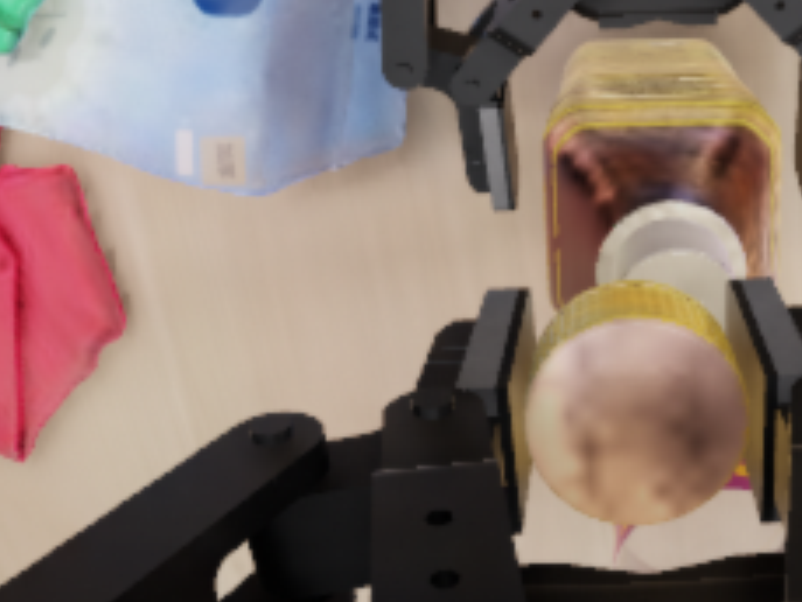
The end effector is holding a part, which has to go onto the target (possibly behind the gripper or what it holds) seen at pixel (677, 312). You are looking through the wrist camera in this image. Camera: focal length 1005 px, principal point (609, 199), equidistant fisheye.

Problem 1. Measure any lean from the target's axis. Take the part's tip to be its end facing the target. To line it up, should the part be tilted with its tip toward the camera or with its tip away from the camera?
Tilt it 9° with its tip toward the camera.

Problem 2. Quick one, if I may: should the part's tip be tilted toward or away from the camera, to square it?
Toward

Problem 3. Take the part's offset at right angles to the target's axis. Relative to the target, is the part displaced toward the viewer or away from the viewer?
Toward the viewer

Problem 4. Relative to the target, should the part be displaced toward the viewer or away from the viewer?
Away from the viewer

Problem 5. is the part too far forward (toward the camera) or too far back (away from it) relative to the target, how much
too far forward, 4.3 mm

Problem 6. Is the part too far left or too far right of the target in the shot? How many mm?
Left, 8.8 mm

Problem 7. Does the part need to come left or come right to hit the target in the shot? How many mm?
Right, 8.8 mm

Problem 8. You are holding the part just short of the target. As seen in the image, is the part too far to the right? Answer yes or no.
No
